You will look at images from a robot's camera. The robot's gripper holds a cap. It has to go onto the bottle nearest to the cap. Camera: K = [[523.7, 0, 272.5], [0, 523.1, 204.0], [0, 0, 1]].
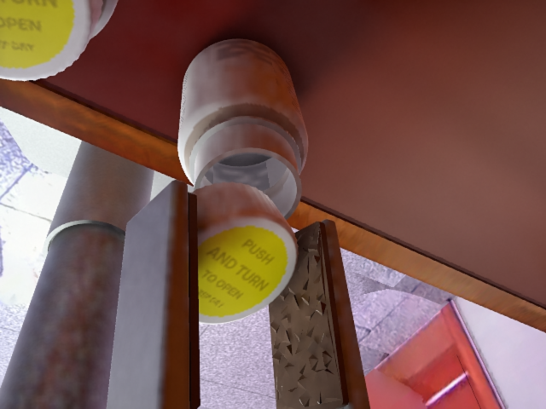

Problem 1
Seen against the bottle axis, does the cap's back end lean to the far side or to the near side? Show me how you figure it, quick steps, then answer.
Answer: Leading end at [217, 239]
10 mm back along its center line: [228, 261]
If it were straight, that would be at [218, 265]
The difference has a component of 1.4 px to the near side
At about 2.7 px/mm, that's 1.4 / 2.7 = 0.5 mm
Its back end leans asin(0.5 / 10) = 3° that way, so its leading end points to the far side
=> near side
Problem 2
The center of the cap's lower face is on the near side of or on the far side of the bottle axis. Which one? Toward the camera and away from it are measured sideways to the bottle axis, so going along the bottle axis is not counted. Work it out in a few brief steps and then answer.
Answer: Leading end at [217, 239], bottle at [248, 193]
Gap along the axis ≈ 10.0 mm
Pushed straight on, it lands at [217, 217]
Its miss has a component of 21.4 px to the far side
Scale that way ≈ 2.7 px/mm
Offset = 21.4 / 2.7 = 7.9 mm
=> far side
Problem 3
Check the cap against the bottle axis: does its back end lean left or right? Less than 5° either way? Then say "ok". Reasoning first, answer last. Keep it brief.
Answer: Leading end at [217, 239]
10 mm back along its center line: [228, 261]
If it were straight, that would be at [218, 265]
The difference has a component of 11.0 px right
At about 3.79 px/mm, that's 11.0 / 3.79 = 2.9 mm
Its back end leans asin(2.9 / 10) = 17° that way, so its leading end points left
=> right
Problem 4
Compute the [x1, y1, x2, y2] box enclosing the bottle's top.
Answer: [193, 147, 302, 234]
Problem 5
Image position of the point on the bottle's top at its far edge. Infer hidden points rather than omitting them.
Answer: [249, 234]
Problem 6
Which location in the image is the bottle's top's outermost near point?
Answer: [246, 147]
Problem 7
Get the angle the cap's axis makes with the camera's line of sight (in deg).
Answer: 41°
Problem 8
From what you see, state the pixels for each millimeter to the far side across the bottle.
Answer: 2.8
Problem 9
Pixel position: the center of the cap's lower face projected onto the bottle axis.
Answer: [250, 215]
